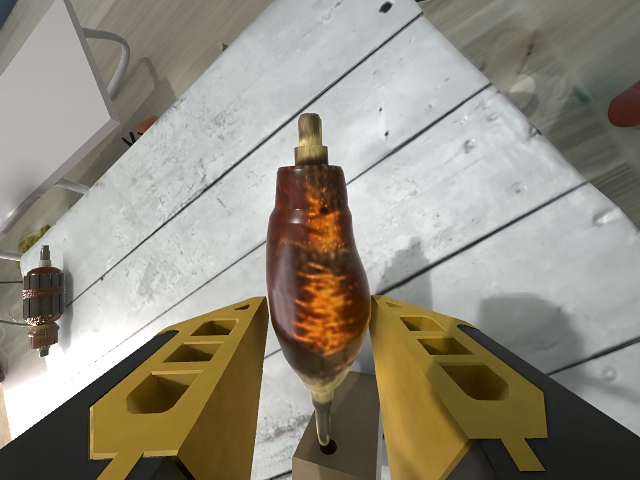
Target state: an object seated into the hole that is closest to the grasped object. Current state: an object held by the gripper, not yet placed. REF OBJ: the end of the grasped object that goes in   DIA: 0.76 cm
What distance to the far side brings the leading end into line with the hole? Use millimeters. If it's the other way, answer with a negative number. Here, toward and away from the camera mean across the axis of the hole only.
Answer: 0.3
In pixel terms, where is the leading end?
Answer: (324, 440)
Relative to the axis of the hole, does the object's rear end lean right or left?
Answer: Left
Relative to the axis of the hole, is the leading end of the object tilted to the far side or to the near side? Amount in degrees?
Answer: 19° to the far side
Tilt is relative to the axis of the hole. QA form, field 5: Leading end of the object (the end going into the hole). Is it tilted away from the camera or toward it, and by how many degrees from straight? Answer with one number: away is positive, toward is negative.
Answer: 19°
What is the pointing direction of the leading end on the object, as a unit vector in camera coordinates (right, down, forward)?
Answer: [0.05, 0.96, 0.28]
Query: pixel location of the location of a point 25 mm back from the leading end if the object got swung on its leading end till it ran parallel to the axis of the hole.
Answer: (323, 390)
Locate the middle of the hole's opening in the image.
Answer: (328, 446)
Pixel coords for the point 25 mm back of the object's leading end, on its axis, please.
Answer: (322, 404)
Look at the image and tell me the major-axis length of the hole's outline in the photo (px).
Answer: 17
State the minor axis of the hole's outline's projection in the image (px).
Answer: 16
